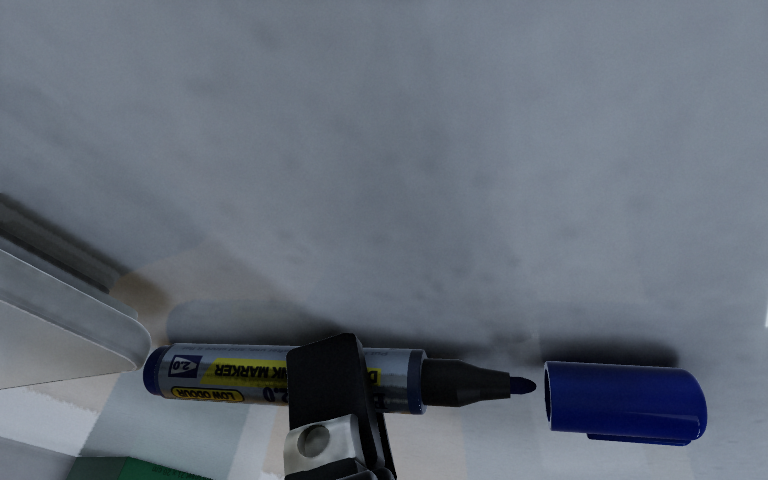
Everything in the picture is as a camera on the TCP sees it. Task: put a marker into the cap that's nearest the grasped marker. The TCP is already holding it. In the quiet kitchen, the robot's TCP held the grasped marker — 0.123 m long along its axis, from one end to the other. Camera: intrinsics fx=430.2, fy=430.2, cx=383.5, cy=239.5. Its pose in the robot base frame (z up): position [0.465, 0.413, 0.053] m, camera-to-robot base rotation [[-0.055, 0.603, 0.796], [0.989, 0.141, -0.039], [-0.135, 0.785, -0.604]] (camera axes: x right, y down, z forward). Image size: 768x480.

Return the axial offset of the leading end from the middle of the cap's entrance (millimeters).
2.7
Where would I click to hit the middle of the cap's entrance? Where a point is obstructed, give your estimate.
x=547, y=394
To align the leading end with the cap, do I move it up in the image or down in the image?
down
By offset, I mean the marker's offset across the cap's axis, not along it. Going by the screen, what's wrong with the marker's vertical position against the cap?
It's high
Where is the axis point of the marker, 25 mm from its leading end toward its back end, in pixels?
x=444, y=382
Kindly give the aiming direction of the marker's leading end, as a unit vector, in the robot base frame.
[-0.28, 0.96, -0.01]
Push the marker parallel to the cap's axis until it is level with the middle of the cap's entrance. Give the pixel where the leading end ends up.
x=547, y=386
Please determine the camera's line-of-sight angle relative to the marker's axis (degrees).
86
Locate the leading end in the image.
x=536, y=386
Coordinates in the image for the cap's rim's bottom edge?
x=549, y=422
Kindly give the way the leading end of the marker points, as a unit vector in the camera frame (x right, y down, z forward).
[0.97, -0.04, -0.25]
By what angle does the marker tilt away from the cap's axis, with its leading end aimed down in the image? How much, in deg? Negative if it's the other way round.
-1
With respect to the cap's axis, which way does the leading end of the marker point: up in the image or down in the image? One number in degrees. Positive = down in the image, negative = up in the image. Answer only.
-1
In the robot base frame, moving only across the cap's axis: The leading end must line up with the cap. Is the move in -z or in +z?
+z
